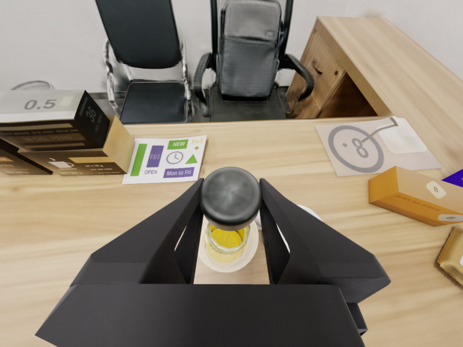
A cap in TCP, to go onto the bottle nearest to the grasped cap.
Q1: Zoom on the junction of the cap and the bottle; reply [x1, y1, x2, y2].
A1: [180, 130, 320, 270]
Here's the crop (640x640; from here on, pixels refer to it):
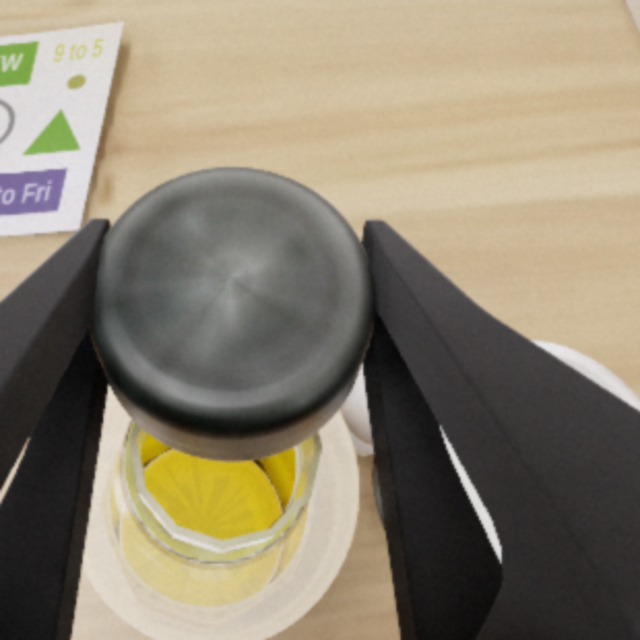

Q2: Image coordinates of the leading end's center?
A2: (232,327)

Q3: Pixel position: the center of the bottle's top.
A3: (226,442)

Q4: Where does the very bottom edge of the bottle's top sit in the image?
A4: (225,548)

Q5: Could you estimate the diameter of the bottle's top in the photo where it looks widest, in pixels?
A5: 199 px

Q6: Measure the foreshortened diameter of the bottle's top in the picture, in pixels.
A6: 190 px

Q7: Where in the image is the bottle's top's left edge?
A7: (129,441)

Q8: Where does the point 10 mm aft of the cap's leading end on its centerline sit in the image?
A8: (231,301)

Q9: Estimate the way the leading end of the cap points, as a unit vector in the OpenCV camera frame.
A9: [0.01, 0.52, 0.85]

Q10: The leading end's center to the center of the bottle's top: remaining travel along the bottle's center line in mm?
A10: Unclear when looking along the axis: about 17 to 32 mm. A side view would help.

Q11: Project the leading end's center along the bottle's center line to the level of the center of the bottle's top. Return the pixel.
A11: (223,374)

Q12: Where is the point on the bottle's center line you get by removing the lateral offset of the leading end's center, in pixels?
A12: (235,408)

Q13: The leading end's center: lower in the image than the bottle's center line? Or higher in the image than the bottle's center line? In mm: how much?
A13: Higher, 12.7 mm

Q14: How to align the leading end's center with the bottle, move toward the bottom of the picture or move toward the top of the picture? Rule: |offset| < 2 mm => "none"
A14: Down

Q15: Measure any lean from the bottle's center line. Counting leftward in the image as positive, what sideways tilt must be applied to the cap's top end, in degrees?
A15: -4°

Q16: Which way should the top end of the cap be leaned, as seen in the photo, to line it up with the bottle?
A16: Right

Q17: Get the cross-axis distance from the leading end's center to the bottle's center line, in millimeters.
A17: 12.7 mm
